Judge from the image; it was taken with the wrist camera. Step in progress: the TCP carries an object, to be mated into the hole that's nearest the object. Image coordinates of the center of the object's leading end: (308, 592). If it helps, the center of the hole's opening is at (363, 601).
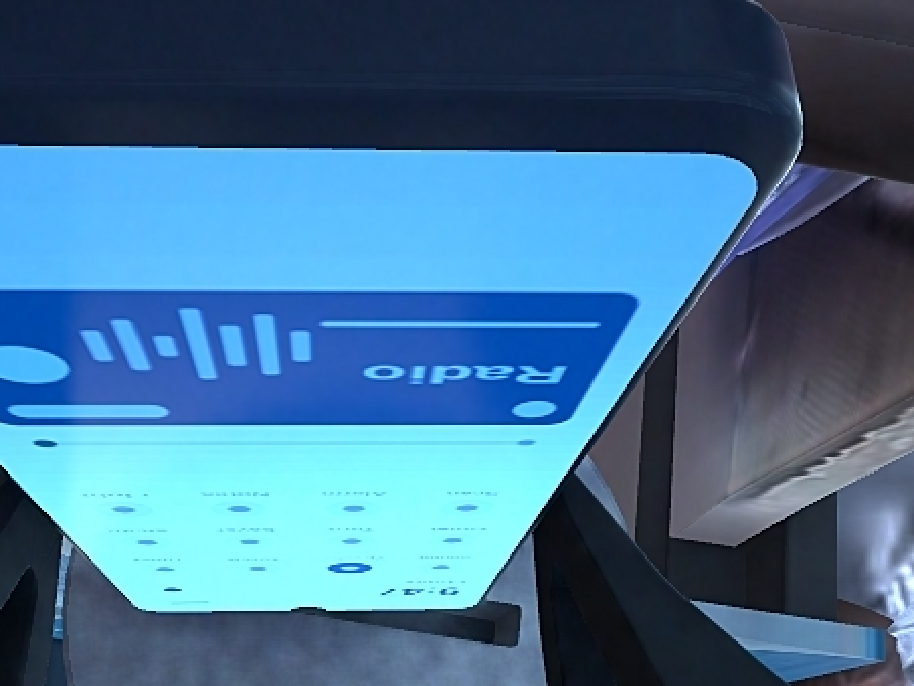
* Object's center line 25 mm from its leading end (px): (305, 564)
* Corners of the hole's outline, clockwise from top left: (208, 553), (522, 605), (517, 649), (199, 596)
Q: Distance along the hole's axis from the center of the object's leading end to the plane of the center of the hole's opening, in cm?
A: Hard to tell from nearly end-on: probably 0.2 to 2.6 cm. A side view would help.
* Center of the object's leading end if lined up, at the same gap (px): (372, 589)
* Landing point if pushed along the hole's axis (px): (304, 604)
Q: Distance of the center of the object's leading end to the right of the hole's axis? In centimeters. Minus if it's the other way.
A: -1.3
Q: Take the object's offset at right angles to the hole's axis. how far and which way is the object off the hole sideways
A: 13 mm left
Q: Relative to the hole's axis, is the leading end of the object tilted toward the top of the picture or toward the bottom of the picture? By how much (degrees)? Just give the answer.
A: 2° down
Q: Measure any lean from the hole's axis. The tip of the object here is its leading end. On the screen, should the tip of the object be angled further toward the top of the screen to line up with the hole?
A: Yes
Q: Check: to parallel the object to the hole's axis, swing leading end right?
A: No
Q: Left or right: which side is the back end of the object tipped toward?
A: Left
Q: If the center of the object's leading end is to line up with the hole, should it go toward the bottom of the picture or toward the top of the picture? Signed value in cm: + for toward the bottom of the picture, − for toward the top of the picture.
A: -0.1
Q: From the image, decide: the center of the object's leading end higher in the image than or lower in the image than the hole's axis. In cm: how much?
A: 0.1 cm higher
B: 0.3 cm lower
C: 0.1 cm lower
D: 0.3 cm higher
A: C
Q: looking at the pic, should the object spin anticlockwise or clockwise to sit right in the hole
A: clockwise
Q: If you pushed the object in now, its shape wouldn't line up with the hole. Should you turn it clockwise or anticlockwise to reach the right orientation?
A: Turn it clockwise.
